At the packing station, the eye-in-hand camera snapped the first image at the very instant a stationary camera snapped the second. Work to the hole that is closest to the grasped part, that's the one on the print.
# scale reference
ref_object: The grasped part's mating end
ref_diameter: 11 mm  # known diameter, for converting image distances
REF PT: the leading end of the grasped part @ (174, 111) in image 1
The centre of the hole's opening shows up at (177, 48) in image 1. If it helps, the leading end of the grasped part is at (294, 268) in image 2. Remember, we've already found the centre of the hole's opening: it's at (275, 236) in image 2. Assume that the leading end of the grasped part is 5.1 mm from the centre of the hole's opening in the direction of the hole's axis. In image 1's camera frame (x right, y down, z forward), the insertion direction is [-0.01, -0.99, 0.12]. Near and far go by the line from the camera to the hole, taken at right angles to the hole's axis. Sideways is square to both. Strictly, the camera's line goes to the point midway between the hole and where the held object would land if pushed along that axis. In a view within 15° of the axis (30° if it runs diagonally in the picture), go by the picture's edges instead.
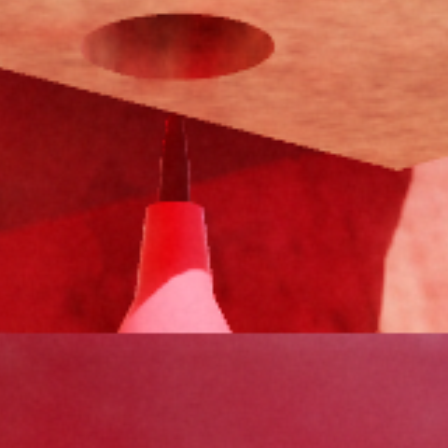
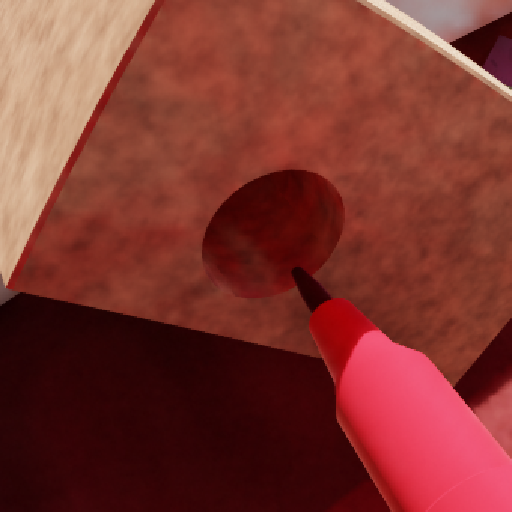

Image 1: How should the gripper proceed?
Swing the grasped part's rear end 3° to the far side, pivoting on its leading end. Then push it straight in.
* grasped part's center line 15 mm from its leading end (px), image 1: (174, 298)
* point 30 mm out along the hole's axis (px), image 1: (181, 429)
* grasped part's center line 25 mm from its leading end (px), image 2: (429, 454)
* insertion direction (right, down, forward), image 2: [-0.38, -0.70, 0.60]
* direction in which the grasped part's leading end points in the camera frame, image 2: [-0.36, -0.67, 0.65]
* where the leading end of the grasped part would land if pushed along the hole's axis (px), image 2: (272, 238)
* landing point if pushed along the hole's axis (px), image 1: (174, 49)
